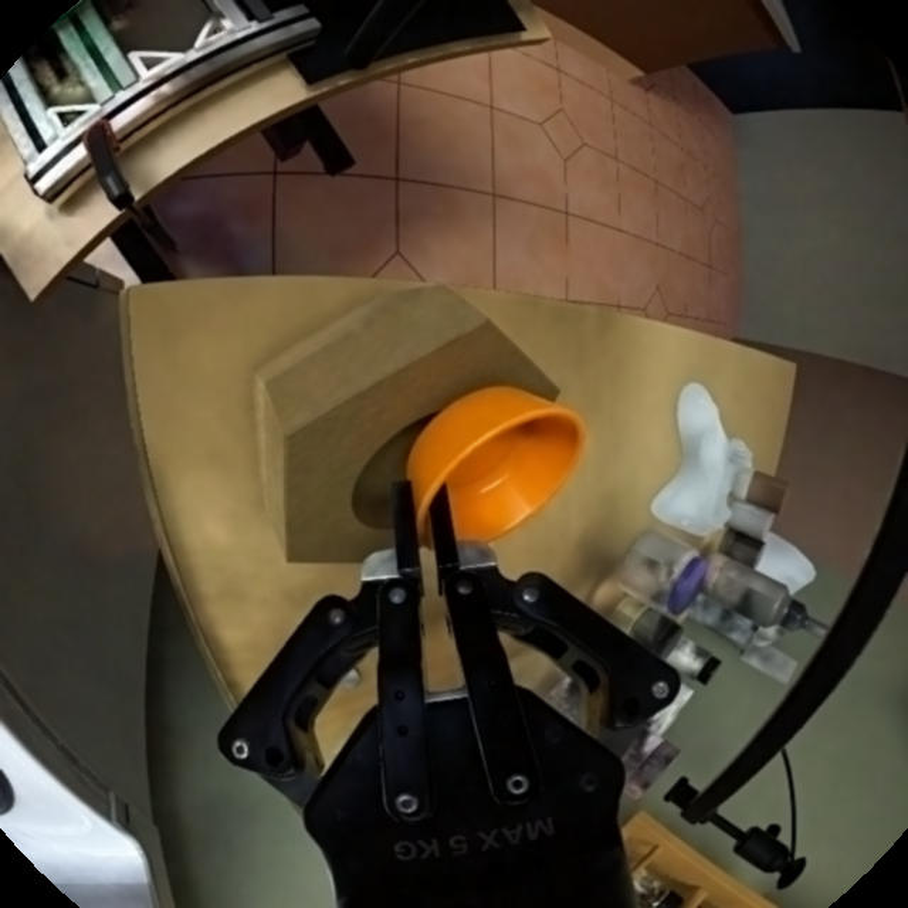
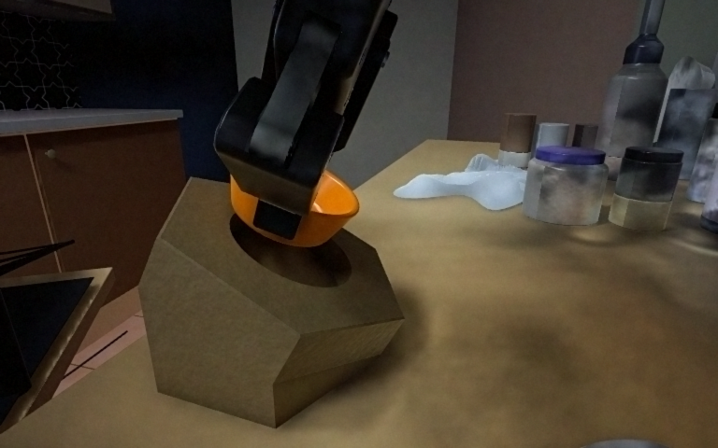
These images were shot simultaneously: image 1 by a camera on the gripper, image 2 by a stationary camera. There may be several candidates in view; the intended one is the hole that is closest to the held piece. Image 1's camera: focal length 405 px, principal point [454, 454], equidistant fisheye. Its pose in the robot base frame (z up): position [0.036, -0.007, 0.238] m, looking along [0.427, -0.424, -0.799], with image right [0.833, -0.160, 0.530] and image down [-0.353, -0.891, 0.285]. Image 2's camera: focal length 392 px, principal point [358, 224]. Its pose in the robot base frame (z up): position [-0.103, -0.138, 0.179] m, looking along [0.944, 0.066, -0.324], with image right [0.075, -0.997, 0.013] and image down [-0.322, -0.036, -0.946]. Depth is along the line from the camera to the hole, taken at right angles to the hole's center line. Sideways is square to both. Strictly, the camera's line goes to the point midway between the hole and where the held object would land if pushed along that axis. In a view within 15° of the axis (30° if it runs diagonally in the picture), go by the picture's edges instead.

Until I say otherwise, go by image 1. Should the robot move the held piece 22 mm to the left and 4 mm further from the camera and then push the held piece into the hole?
Not yet. Tilt the held piece's rear end 3° further from the camera, pivoting on its leading end. Then make that move, and push it straight in.
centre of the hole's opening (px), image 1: [430, 474]
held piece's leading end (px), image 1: [471, 443]
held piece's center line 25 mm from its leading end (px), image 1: [504, 486]
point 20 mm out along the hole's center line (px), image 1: [455, 508]
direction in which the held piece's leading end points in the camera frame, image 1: [-0.49, -0.67, 0.56]
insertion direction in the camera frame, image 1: [-0.53, -0.67, 0.52]
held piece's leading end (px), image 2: [281, 217]
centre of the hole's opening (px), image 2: [293, 244]
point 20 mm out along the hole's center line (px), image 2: [309, 214]
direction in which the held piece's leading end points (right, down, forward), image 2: [-0.44, 0.81, 0.38]
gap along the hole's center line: 3 mm
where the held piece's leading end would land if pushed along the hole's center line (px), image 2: [279, 222]
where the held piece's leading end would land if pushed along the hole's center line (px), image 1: [467, 438]
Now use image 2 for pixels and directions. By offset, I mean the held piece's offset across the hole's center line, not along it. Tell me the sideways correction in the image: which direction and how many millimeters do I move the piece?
Right, 13 mm
